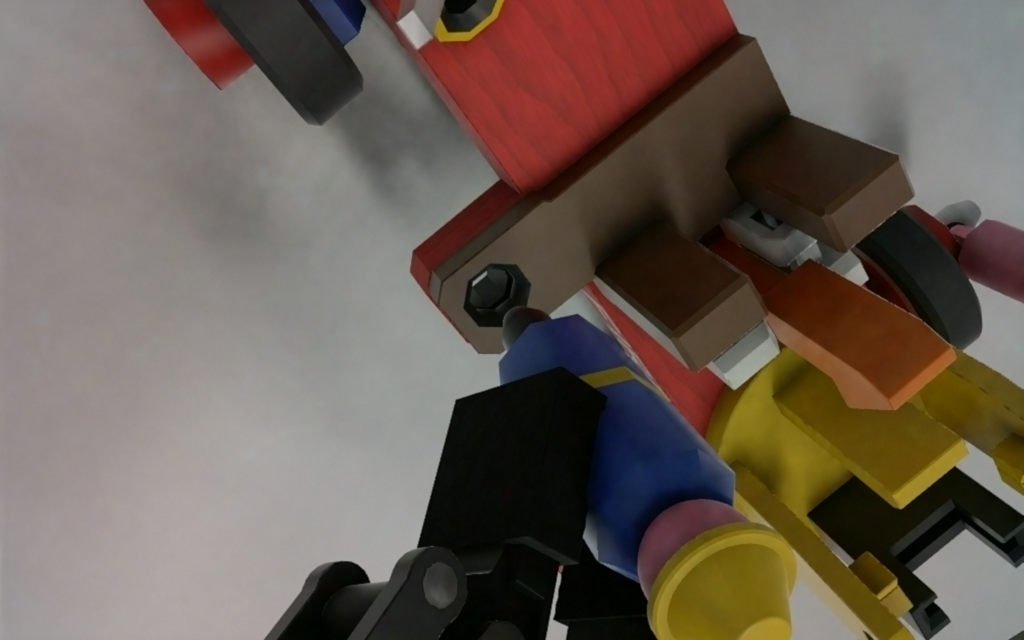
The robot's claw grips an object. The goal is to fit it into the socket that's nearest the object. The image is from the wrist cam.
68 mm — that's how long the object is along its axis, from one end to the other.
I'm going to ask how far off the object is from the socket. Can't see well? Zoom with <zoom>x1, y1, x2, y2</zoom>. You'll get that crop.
<zoom>300, 110, 590, 400</zoom>
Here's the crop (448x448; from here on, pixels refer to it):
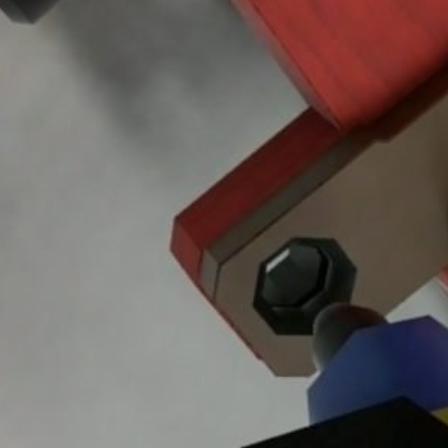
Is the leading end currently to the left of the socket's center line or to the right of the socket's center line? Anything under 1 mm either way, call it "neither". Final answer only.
left
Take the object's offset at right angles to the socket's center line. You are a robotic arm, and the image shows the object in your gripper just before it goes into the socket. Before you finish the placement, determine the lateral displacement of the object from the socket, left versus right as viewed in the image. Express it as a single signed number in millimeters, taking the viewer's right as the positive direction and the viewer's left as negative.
-5.1 mm
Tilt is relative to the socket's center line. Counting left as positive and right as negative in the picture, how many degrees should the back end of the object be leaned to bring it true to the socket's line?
-2°
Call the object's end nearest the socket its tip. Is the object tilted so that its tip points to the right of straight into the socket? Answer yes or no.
yes
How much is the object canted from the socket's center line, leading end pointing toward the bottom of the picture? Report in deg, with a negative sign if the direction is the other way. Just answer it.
-2
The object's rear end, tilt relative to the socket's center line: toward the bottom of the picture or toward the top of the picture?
down
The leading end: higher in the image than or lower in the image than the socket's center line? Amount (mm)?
6.9 mm higher
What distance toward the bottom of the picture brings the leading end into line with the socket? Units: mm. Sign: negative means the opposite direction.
6.9
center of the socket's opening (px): (304, 287)
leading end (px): (335, 323)
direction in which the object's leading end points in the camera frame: [-0.32, -0.43, 0.85]
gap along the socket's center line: 23.6 mm
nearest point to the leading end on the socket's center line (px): (384, 378)
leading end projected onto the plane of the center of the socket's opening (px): (260, 236)
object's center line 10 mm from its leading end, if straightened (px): (374, 367)
